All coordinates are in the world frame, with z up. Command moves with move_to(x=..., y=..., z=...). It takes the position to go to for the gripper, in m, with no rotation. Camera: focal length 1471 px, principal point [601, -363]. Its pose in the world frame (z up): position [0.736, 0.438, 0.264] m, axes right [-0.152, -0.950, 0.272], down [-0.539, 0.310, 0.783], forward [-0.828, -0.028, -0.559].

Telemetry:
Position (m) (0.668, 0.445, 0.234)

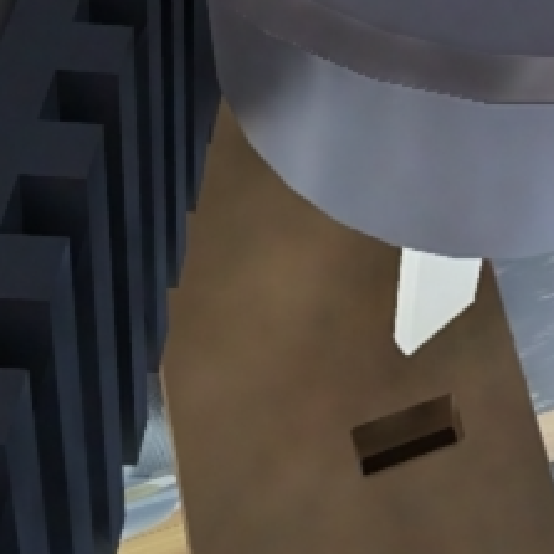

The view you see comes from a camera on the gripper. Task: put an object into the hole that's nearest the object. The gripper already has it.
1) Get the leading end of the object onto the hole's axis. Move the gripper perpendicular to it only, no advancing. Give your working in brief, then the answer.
Now at (0.668, 0.445, 0.234)
Move by (0.001, 0.004, 0.007)
x: 0.668 + 0.001 = 0.669
y: 0.445 + 0.004 = 0.449
z: 0.234 + 0.007 = 0.241
=> move_to(x=0.669, y=0.449, z=0.241)
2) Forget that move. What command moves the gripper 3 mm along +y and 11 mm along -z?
move_to(x=0.668, y=0.448, z=0.223)
